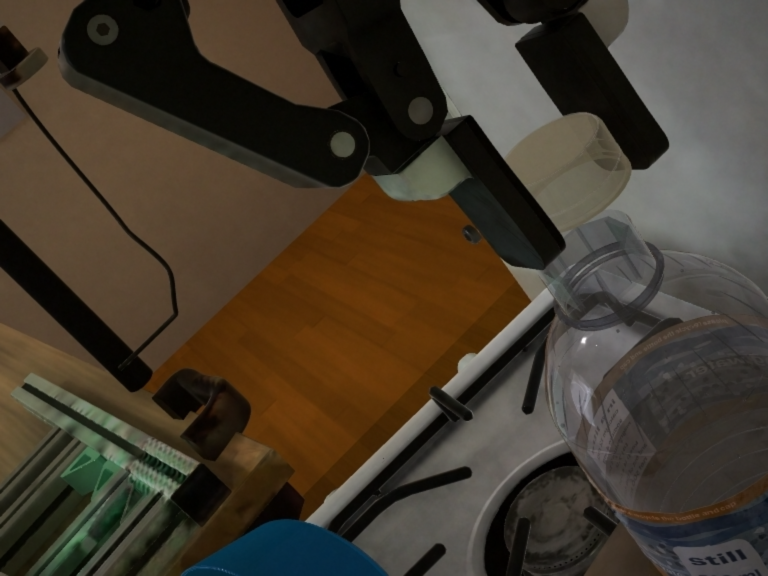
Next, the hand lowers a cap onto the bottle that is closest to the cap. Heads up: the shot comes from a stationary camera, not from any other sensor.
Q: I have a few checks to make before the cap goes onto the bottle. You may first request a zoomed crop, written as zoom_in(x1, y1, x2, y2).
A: zoom_in(490, 90, 710, 310)
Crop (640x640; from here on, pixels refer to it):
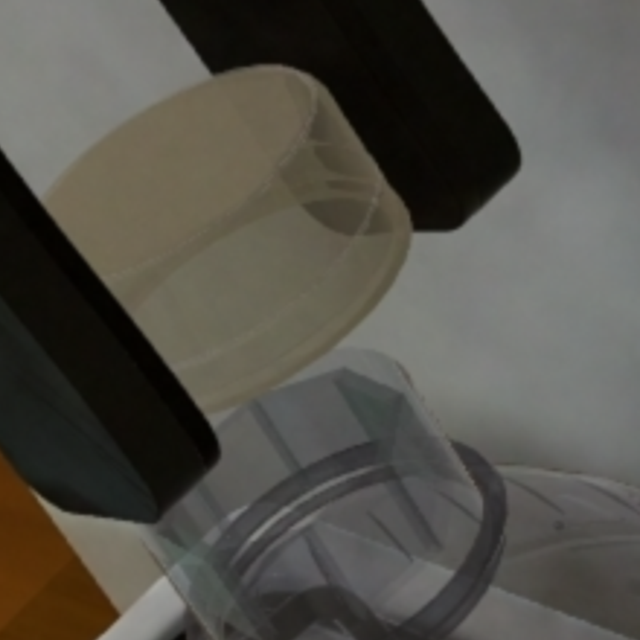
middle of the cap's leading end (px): (248, 304)
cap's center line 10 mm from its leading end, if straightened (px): (186, 207)
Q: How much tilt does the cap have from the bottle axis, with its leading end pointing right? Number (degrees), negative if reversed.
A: 0
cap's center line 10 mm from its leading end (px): (184, 205)
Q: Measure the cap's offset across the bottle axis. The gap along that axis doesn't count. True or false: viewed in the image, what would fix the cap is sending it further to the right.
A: False
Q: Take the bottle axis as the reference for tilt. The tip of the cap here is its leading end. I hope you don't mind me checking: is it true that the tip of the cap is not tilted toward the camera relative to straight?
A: No
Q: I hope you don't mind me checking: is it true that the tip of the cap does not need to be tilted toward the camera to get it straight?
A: Yes
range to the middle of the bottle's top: 23.8 cm
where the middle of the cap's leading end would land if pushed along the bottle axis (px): (329, 431)
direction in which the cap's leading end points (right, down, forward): [0.56, 0.71, 0.42]
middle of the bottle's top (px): (277, 464)
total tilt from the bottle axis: 2°
